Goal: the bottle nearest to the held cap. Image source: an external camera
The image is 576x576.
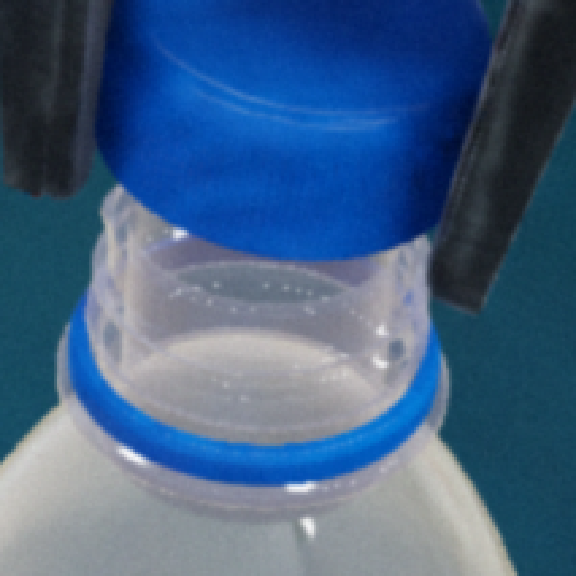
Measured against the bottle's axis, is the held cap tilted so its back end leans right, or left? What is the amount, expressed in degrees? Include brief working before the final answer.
Bottom at [281, 137]
10 mm back along its center line: [301, 36]
If it were straight, that would be at [290, 31]
The difference has a component of 10.5 px right
At about 12.88 px/mm, that's 10.5 / 12.88 = 0.8 mm
Its back end leans asin(0.8 / 10) = 5° that way, so its bottom points left
Answer: Right, 5°
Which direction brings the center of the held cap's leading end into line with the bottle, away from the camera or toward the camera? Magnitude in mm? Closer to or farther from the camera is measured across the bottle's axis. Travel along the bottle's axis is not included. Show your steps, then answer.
Bottom at [281, 137], bottle at [265, 217]
Gap along the axis ≈ 4.1 mm
Pushed straight on, it lands at [277, 179]
Its miss has a component of 39.2 px away from the camera
Scale that way ≈ 7.44 px/mm
Offset = 39.2 / 7.44 = 5.3 mm
Answer: Toward, 5.3 mm
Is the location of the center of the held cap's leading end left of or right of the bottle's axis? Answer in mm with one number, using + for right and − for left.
0.7
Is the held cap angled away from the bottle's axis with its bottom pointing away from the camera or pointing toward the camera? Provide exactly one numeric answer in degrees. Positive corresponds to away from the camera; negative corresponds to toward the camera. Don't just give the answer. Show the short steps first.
If it were straight, the held cap would be seen about 55° from end-on
It's seen about 52° from end-on
Its back end leans 55 - 52 = 3° toward the camera, so its bottom points away from the camera
Answer: 3
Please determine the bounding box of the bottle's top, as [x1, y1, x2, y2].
[111, 126, 421, 313]
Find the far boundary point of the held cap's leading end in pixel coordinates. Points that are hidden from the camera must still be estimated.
[292, 22]
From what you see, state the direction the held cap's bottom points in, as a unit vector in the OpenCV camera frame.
[-0.11, 0.68, 0.72]
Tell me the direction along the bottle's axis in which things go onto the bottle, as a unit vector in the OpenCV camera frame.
[-0.04, 0.73, 0.69]
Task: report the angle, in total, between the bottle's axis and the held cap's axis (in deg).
5°
